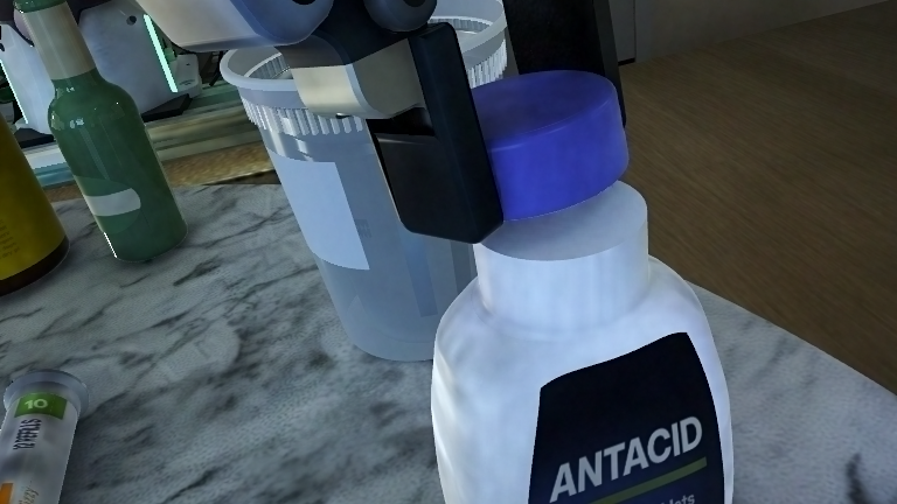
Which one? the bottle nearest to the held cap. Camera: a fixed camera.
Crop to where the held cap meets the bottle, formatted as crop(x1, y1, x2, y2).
crop(390, 0, 840, 450)
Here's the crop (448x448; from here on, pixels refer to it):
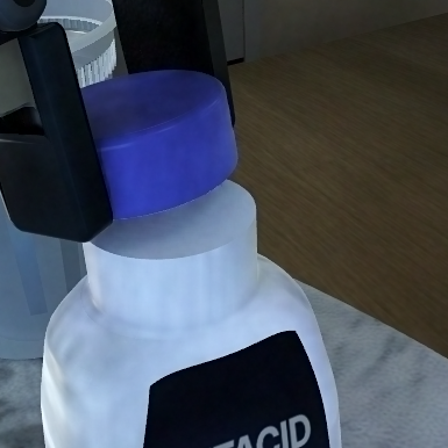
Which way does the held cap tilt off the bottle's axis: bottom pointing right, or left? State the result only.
right
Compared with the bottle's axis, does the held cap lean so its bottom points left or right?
right
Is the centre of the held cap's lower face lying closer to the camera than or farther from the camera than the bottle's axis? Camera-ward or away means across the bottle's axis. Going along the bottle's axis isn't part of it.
farther
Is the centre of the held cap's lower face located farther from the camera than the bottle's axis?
yes
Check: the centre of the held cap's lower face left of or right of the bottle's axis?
left
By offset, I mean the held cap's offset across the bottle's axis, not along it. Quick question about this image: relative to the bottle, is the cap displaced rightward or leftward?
It's displaced leftward.
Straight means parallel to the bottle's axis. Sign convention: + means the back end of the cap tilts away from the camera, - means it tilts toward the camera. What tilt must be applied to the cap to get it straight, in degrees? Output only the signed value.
-3
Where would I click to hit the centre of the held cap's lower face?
[136, 173]
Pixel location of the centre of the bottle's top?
[165, 210]
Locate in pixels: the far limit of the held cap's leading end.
[134, 137]
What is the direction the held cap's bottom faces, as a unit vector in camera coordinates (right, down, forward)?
[0.24, 0.85, 0.47]
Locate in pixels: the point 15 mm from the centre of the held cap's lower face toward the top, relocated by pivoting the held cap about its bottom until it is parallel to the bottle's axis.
[128, 103]
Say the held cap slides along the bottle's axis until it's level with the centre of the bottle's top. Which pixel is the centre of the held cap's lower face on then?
[140, 203]
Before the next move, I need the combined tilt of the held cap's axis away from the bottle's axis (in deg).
5°
